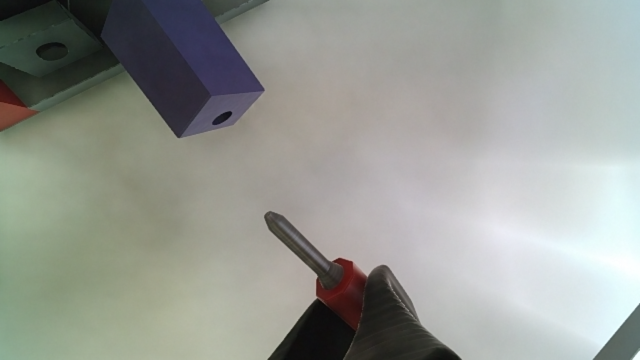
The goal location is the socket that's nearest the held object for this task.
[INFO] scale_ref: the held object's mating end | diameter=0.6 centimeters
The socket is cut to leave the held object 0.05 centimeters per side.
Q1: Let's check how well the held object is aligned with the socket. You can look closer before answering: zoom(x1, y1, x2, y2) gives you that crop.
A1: zoom(110, 70, 370, 330)
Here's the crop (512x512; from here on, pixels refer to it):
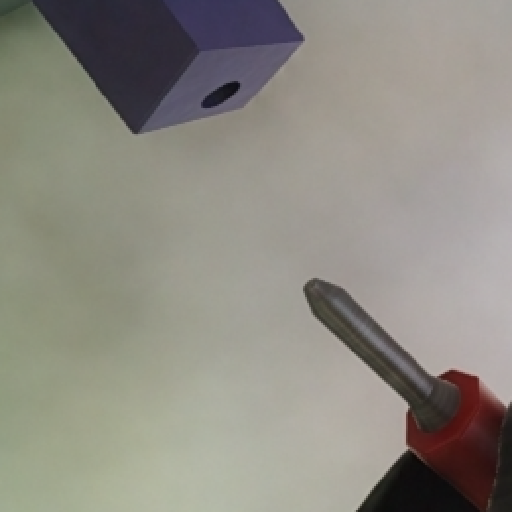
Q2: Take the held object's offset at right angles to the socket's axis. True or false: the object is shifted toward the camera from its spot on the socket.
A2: True
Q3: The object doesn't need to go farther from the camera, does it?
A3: Yes, it does.
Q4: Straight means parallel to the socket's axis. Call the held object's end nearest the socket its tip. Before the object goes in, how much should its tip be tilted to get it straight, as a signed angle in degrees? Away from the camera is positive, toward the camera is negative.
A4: +16°
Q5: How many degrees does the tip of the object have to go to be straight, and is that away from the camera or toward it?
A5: 16°, away from the camera
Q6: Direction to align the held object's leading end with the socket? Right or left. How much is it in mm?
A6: 6.3 mm right
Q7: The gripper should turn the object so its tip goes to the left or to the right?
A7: So the tip goes to the right.
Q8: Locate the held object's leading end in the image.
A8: [308, 283]
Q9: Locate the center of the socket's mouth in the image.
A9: [221, 95]
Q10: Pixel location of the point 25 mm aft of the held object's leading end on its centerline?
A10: [410, 380]
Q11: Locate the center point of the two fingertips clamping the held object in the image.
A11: [504, 448]
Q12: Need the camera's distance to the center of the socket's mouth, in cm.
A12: 8.5 cm
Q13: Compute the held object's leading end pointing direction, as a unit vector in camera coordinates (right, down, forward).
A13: [-0.61, -0.71, -0.37]
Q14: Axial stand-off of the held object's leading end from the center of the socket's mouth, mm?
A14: 31.7 mm
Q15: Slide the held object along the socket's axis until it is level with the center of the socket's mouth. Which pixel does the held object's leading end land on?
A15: [179, 109]
